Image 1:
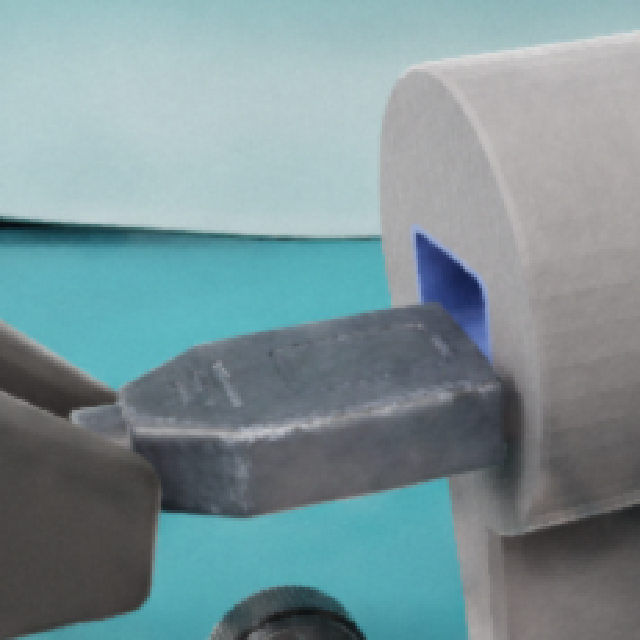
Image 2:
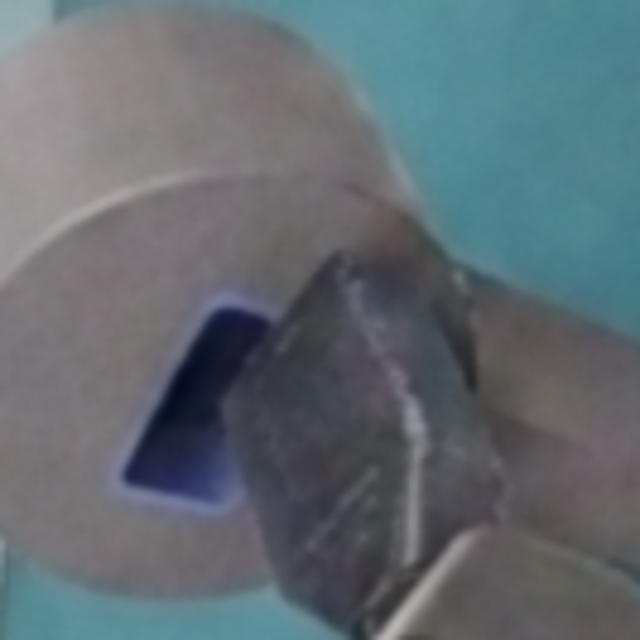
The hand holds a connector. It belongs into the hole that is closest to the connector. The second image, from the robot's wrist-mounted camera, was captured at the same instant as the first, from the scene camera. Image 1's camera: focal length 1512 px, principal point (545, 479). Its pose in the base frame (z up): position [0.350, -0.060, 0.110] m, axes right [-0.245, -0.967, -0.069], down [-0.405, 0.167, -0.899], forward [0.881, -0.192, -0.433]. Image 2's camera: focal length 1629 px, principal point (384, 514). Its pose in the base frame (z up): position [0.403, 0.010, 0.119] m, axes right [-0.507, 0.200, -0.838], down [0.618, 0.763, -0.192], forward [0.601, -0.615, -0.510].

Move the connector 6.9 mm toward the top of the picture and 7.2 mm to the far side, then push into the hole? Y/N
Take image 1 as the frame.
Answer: No. Roll the connector 7 degrees counterclockwise, as seen from its back end. Then make that move, and slide it straight in.

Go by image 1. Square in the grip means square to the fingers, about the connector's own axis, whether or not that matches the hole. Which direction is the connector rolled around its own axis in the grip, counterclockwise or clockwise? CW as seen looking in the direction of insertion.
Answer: clockwise
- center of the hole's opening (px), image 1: (451, 307)
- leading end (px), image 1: (474, 380)
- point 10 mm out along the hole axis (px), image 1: (349, 328)
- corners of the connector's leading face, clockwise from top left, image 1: (439, 293), (509, 378), (510, 471), (442, 381)
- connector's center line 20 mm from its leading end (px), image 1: (254, 423)
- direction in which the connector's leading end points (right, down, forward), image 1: [0.92, -0.21, 0.33]
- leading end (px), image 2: (317, 345)
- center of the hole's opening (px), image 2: (221, 410)
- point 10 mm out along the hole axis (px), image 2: (248, 490)
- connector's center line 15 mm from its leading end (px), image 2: (364, 465)
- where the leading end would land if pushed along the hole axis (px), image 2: (313, 334)
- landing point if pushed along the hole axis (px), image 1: (489, 376)
